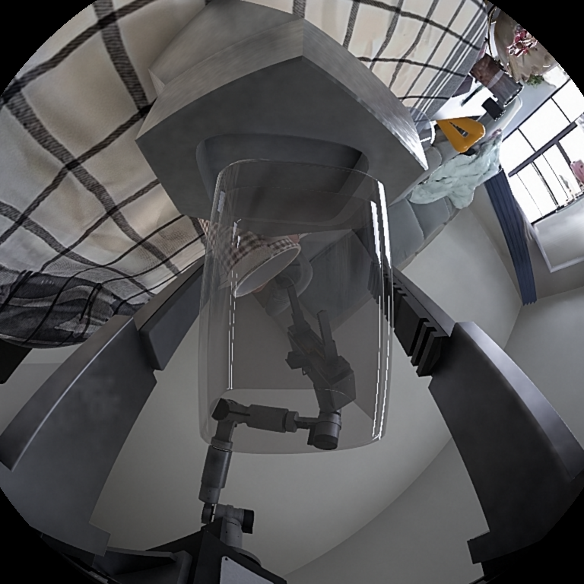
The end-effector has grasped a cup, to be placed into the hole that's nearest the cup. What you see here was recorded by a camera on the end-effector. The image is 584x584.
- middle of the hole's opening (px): [278, 187]
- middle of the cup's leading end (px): [296, 199]
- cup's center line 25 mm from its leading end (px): [294, 259]
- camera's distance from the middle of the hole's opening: 10.5 cm
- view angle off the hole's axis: 57 degrees
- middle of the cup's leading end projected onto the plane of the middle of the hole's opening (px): [296, 187]
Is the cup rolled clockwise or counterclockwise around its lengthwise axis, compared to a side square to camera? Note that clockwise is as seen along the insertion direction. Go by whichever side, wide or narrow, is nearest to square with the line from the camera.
clockwise
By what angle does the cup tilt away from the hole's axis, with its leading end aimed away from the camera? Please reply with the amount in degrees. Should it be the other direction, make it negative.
-4
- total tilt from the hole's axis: 4 degrees
